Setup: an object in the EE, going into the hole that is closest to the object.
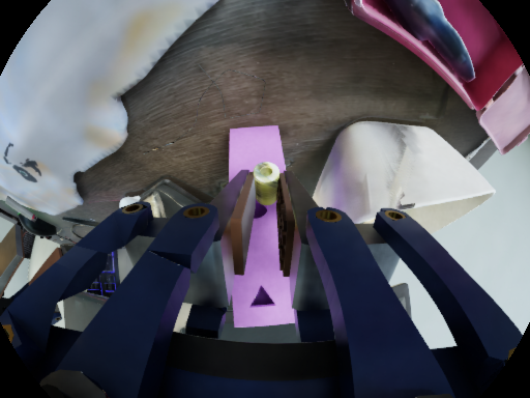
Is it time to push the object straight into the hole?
Not yet. Swing the object's tail end 5° closer to the camera, pivoting on its leading end. Shift the object 7.1 mm left and 1.9 mm closer to the camera. Then guide it straight in.
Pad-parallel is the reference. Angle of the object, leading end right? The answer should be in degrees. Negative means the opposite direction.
0
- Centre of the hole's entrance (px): (254, 205)
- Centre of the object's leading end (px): (266, 196)
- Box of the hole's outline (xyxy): [241, 194, 268, 218]
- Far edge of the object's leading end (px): (265, 186)
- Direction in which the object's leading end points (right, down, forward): [0.01, 0.51, 0.86]
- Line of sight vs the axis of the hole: 24°
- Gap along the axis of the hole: 8.1 mm
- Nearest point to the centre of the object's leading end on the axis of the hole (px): (254, 199)
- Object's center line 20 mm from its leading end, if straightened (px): (266, 177)
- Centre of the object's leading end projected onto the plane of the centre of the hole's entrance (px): (266, 202)
